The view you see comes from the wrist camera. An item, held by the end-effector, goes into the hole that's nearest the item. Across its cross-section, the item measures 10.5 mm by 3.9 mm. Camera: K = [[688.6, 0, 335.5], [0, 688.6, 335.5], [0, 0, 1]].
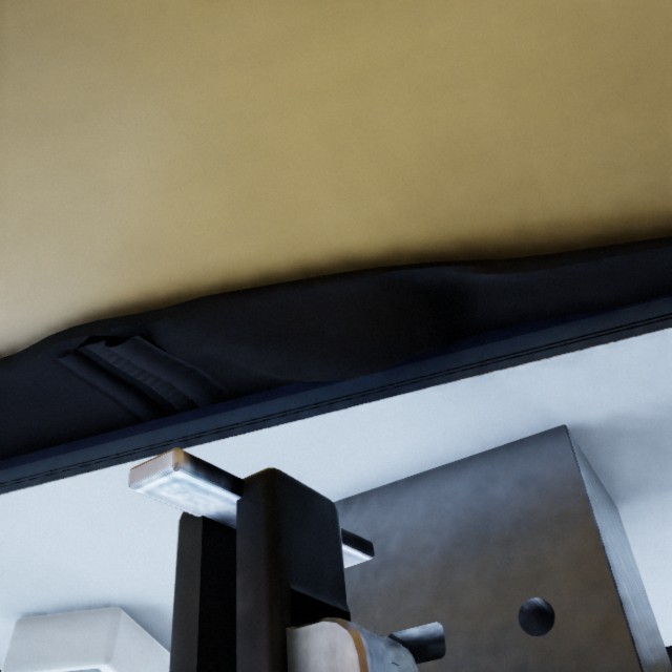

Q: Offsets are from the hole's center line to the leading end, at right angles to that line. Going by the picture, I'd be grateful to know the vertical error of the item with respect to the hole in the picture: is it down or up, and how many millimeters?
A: Up, 8.0 mm
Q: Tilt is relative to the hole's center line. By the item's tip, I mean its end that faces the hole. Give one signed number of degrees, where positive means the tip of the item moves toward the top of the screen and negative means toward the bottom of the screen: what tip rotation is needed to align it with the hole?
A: -7
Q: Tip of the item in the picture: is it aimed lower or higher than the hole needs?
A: higher
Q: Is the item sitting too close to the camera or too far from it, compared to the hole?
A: Too far
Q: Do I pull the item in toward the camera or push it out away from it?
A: Pull it in toward the camera, 5.0 mm.
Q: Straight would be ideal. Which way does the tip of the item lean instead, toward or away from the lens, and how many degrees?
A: Away from the lens, 4°
